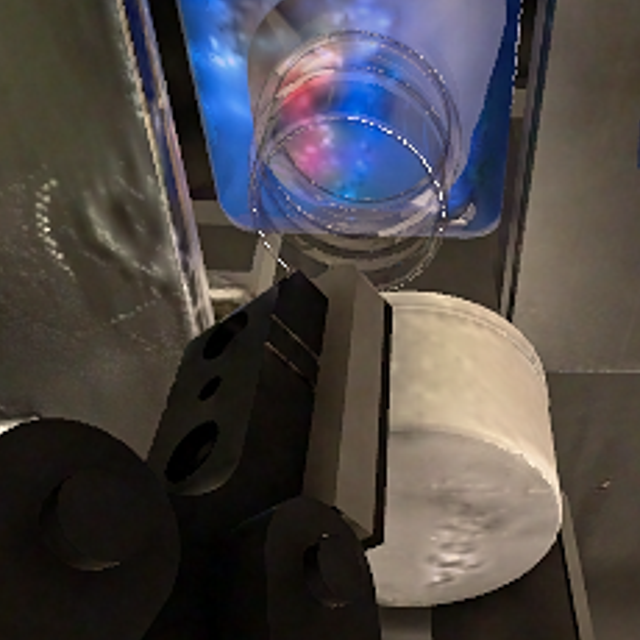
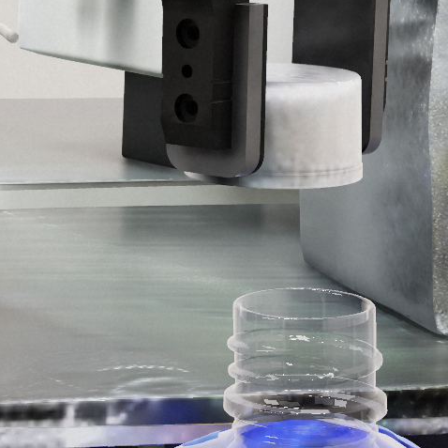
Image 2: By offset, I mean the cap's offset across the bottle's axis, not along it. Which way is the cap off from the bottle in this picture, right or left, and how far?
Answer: Left, 8 mm
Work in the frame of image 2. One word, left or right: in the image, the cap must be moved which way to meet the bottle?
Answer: right
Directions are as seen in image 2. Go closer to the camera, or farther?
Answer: Farther.
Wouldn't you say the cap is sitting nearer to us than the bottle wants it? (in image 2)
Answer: Yes
